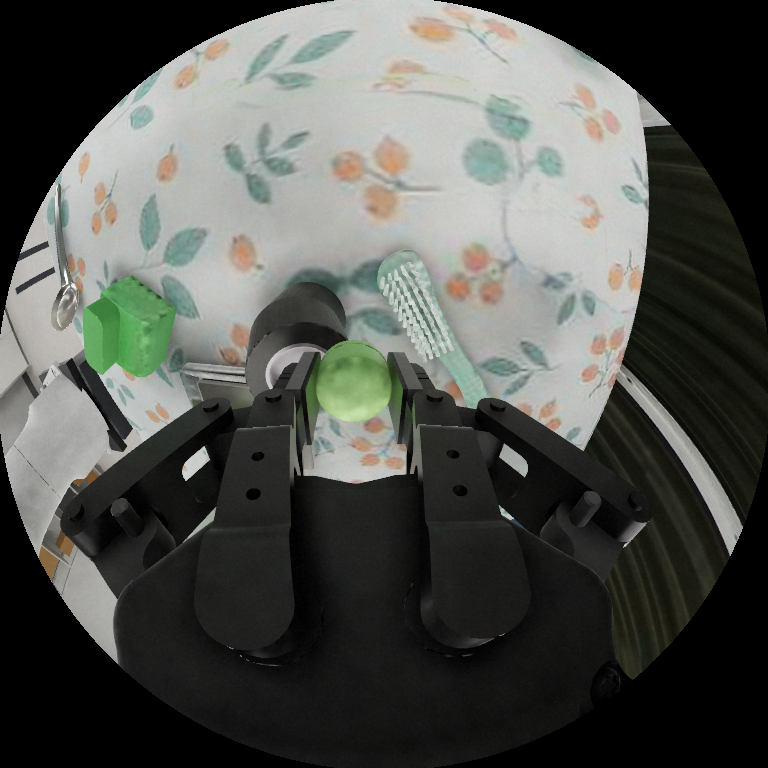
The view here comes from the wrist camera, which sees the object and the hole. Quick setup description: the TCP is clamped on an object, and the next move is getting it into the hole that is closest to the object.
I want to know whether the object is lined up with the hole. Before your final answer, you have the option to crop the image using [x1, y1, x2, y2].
[240, 200, 500, 460]
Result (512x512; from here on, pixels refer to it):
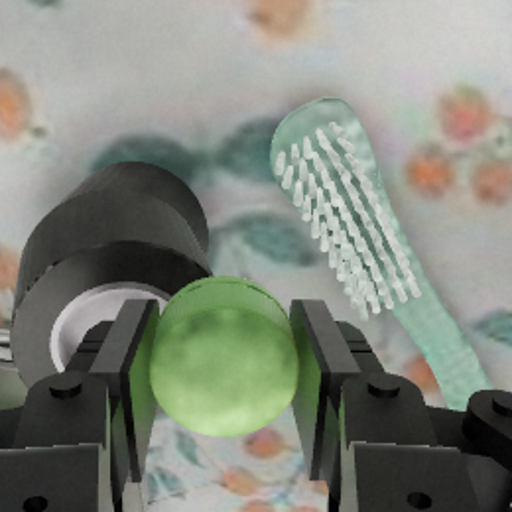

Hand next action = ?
Tilt the object's tail end 12° to the right and 14° further from the camera, pivoting on its leading end. Move the object 23.6 mm to the left and 6.4 mm further from the camera. Then guide it straight in.

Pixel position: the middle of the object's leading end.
[223, 339]

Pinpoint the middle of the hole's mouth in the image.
[121, 344]

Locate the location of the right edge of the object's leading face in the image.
[291, 326]

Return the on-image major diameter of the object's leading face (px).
136 px

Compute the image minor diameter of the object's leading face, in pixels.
122 px

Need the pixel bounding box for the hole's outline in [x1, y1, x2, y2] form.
[57, 288, 183, 393]

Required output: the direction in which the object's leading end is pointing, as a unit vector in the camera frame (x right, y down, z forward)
[-0.11, -0.48, 0.87]

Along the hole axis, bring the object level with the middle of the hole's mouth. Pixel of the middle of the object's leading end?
[206, 298]
